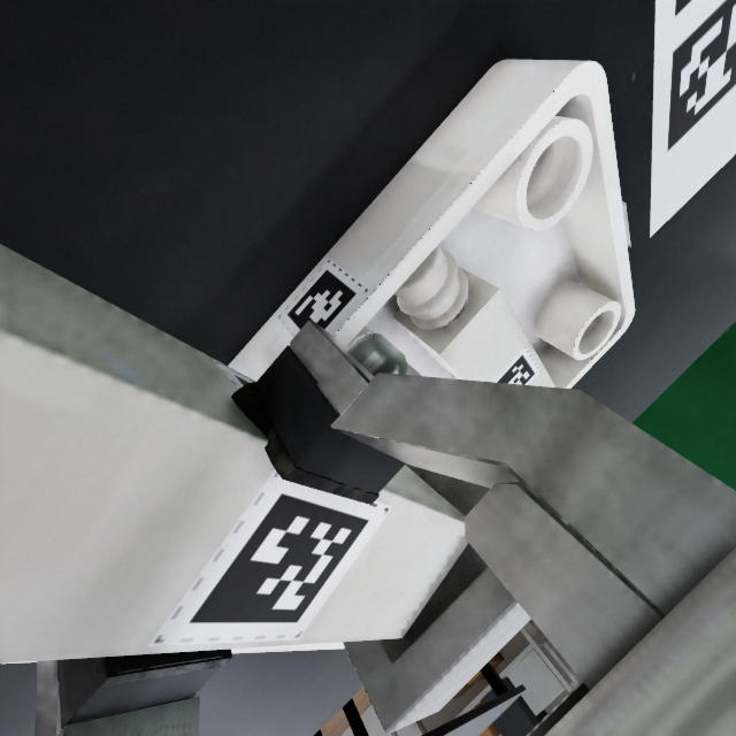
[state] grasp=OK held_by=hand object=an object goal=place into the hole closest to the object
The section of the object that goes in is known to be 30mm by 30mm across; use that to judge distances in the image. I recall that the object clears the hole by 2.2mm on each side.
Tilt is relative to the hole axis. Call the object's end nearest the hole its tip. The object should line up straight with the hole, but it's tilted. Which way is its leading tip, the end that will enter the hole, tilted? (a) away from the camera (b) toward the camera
b
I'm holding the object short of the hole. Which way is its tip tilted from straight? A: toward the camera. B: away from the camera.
A
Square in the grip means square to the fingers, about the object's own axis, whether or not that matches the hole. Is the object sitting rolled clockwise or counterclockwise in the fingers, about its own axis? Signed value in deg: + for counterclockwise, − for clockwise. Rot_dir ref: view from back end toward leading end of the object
8.4
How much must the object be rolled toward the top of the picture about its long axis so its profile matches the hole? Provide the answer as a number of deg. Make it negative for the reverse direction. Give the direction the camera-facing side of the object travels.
-8.8
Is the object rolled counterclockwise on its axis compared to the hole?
Yes
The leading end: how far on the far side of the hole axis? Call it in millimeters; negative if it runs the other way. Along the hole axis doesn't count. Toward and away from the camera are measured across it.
-0.6
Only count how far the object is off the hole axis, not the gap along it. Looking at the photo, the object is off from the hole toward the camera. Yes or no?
Yes
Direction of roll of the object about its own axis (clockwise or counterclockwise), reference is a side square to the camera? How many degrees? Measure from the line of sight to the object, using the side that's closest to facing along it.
27.5° clockwise
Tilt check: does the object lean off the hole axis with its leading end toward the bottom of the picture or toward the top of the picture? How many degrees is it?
1.1° down
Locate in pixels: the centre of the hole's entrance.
[400, 549]
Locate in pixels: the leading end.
[398, 537]
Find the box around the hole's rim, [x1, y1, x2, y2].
[326, 455, 495, 664]
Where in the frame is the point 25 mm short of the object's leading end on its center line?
[336, 520]
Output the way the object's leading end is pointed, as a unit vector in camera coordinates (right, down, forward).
[0.57, 0.43, 0.70]
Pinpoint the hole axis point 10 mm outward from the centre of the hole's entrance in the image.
[379, 545]
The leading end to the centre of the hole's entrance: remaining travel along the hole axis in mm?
3.0 mm
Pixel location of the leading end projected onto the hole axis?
[394, 548]
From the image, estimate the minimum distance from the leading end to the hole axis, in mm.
2.7
